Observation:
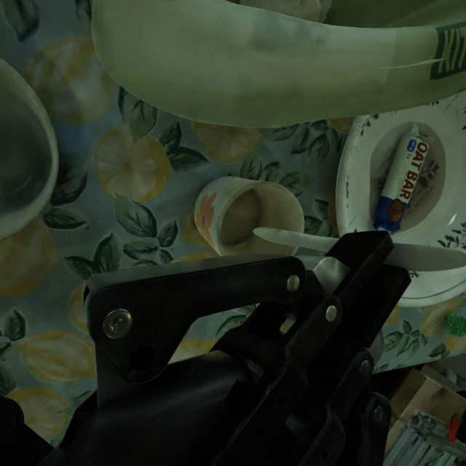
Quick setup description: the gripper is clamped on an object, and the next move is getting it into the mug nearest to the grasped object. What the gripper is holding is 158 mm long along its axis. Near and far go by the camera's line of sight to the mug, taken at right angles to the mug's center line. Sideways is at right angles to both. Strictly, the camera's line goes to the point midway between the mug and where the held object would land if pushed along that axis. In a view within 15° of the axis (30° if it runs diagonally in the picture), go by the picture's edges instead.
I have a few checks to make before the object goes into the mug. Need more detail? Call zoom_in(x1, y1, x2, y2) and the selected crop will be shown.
zoom_in(160, 160, 350, 350)
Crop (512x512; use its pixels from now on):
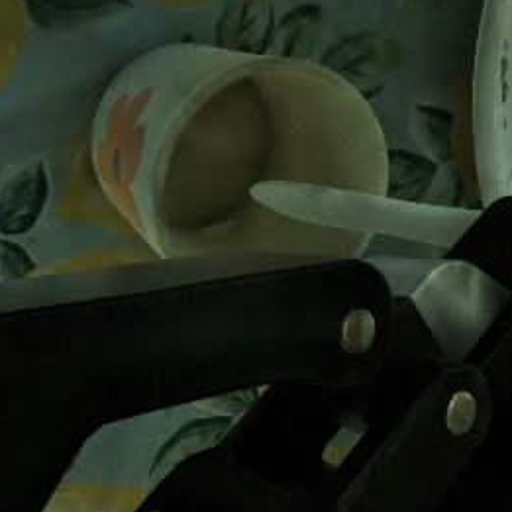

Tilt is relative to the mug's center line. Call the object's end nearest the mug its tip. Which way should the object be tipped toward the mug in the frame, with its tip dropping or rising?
rising

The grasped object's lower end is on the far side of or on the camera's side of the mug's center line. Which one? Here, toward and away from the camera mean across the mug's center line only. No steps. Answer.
camera's side
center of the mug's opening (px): (277, 189)
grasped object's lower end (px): (252, 193)
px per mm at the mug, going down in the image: 3.1
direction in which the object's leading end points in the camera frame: [-0.37, -0.07, 0.93]
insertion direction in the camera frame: [-0.32, -0.22, 0.92]
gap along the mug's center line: 9.7 mm
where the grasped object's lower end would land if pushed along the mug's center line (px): (240, 186)
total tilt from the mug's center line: 9 deg
